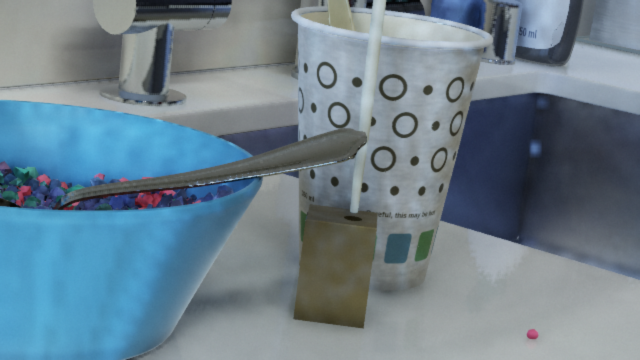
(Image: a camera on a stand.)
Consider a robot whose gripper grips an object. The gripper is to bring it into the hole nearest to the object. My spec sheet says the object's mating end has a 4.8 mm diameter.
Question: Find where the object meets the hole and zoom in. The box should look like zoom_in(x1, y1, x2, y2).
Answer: zoom_in(290, 160, 390, 260)
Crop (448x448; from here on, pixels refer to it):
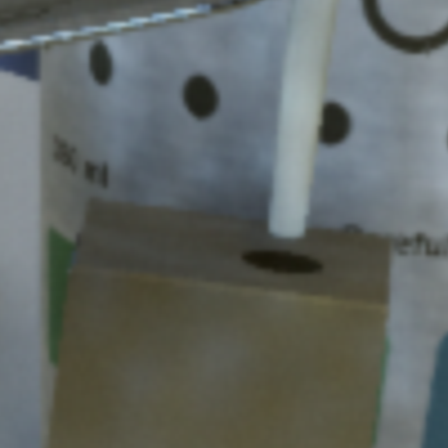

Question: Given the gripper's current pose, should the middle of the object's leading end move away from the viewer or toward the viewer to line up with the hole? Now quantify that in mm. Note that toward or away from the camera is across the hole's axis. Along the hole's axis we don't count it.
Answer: 1.5 mm toward

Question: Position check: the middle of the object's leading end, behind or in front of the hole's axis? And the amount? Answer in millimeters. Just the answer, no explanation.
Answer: 1.5 mm behind

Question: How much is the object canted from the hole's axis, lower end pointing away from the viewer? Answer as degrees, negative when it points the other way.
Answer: 0

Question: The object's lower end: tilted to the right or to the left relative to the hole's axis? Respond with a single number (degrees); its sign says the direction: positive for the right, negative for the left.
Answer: 0

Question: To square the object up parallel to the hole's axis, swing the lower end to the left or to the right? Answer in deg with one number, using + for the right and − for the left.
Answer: 0
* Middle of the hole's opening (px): (282, 262)
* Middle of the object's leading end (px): (285, 234)
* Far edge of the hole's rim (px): (283, 251)
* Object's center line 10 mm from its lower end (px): (298, 128)
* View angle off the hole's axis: 76°
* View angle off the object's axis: 76°
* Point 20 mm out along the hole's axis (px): (309, 48)
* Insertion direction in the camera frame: [-0.12, 0.97, 0.23]
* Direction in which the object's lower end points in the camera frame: [-0.11, 0.97, 0.23]
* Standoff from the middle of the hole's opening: 2.2 mm
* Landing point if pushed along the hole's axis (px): (282, 257)
